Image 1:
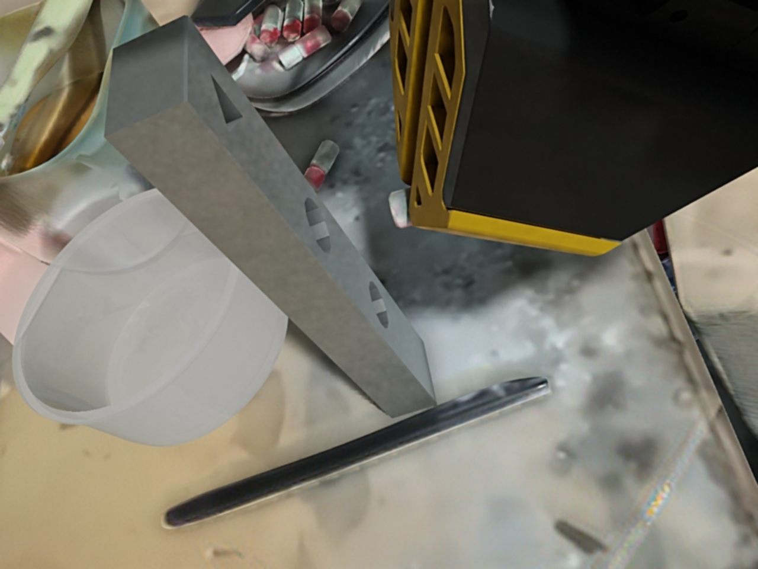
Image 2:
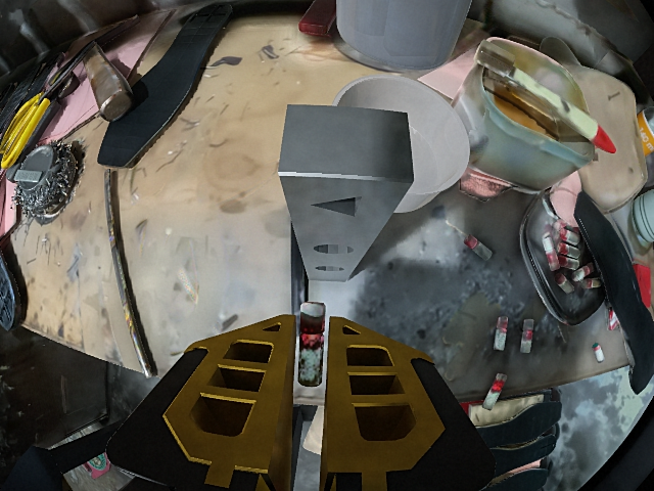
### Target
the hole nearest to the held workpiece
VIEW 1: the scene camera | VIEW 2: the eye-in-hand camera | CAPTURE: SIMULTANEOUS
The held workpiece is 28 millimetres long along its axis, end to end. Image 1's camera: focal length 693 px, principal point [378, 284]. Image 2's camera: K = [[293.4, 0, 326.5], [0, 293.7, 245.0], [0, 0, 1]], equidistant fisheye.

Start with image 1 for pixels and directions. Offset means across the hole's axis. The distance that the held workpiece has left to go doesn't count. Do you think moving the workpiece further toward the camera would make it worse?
Yes
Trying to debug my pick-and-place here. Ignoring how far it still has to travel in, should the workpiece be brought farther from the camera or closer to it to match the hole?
Farther
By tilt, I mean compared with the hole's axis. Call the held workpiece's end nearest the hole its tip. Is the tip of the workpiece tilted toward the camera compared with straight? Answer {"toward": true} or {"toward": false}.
{"toward": true}
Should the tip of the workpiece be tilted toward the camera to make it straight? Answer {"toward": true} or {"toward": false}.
{"toward": false}
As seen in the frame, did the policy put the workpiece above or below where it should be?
Below
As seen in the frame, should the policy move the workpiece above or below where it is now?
Above
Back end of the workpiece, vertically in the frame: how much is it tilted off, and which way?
5°, down
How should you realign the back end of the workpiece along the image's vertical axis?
Tilt it up
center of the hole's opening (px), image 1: [318, 225]
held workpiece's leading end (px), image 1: [392, 211]
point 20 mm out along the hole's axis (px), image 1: [396, 196]
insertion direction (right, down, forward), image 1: [-0.92, 0.32, 0.21]
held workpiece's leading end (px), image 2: [313, 302]
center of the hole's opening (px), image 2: [333, 249]
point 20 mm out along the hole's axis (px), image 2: [331, 307]
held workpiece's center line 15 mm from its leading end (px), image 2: [311, 346]
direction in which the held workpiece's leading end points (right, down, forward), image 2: [0.05, -0.99, 0.12]
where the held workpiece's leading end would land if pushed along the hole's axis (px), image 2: [316, 247]
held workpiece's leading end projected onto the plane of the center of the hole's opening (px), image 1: [316, 239]
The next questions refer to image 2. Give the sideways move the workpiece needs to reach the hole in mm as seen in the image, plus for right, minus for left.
+5.9 mm
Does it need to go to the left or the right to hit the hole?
right
